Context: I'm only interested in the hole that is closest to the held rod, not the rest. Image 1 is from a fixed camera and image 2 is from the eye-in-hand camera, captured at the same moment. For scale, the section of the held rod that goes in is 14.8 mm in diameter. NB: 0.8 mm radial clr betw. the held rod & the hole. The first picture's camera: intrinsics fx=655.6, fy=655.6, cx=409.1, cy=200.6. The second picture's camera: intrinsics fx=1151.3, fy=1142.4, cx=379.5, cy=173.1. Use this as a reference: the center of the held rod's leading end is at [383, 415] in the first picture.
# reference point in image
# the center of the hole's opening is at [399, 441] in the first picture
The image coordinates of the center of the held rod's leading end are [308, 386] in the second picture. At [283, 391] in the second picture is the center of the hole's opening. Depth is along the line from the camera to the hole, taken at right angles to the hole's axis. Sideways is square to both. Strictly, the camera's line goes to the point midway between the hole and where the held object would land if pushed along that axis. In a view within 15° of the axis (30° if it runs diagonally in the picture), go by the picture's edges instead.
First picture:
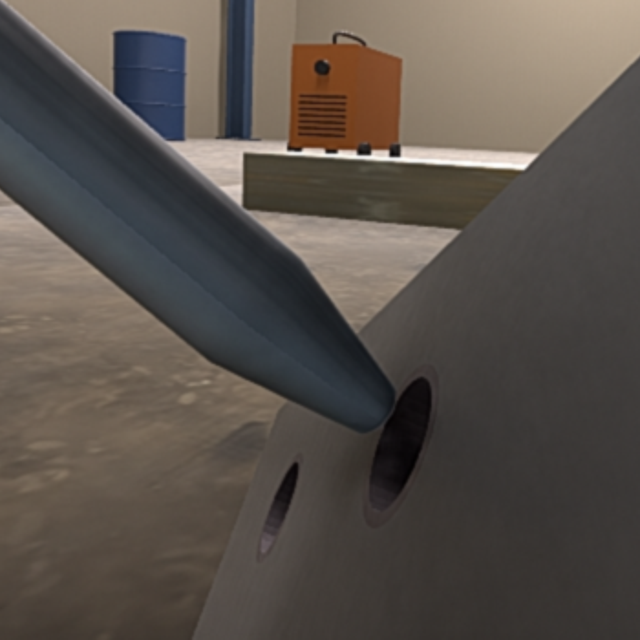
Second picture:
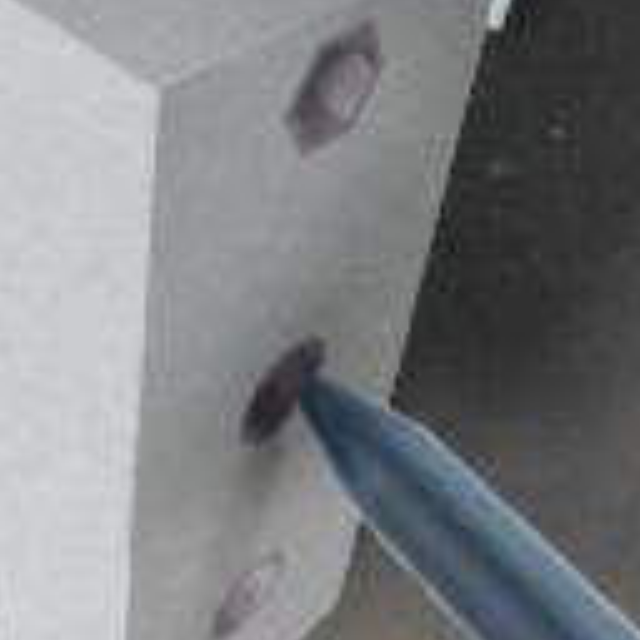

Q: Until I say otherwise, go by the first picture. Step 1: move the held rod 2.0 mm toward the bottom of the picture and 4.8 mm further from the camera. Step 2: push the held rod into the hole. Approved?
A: Not yet. Swing the held rod's tail end 16.2° toward the bottom of the picture, pivoting on its leading end. Then make that move, and slide it straight in.
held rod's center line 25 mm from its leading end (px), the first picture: [215, 274]
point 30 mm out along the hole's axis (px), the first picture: [165, 346]
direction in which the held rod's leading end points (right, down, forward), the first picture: [0.74, 0.67, 0.13]
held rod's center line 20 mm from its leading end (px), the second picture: [390, 469]
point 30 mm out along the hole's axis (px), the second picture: [438, 507]
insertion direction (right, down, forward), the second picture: [-0.77, -0.48, 0.41]
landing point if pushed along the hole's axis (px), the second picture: [286, 369]
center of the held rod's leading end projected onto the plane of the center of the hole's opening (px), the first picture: [417, 429]

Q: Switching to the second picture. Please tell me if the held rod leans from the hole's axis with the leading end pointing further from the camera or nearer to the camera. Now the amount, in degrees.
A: 14.6° further

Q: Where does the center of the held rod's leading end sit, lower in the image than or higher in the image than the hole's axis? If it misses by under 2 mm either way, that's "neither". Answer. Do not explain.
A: higher

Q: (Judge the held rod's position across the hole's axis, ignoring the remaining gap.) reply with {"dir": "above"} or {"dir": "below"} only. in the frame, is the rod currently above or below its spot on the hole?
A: {"dir": "above"}
